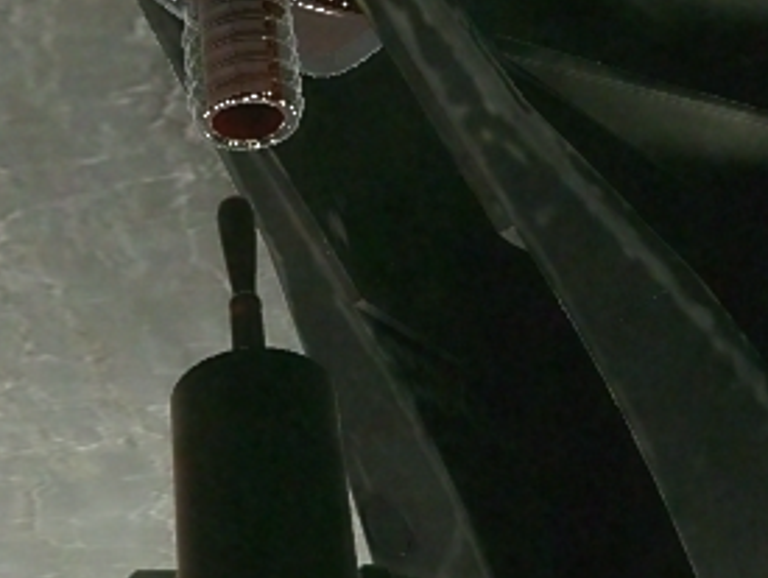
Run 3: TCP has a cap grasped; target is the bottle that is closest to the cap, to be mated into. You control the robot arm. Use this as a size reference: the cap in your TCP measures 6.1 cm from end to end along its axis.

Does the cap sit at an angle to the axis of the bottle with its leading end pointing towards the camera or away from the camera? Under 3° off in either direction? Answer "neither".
Away
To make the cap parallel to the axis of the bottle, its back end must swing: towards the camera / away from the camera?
Away
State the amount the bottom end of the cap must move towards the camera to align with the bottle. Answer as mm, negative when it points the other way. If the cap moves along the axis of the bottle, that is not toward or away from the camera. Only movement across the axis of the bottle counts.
0
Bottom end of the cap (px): (235, 205)
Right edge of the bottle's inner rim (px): (283, 120)
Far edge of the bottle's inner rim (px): (248, 140)
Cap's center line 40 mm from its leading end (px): (263, 538)
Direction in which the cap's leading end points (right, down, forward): [-0.09, -0.78, 0.62]
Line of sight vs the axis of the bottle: 59.2°
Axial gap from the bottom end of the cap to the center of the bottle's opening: 9 mm
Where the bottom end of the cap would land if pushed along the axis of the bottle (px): (229, 124)
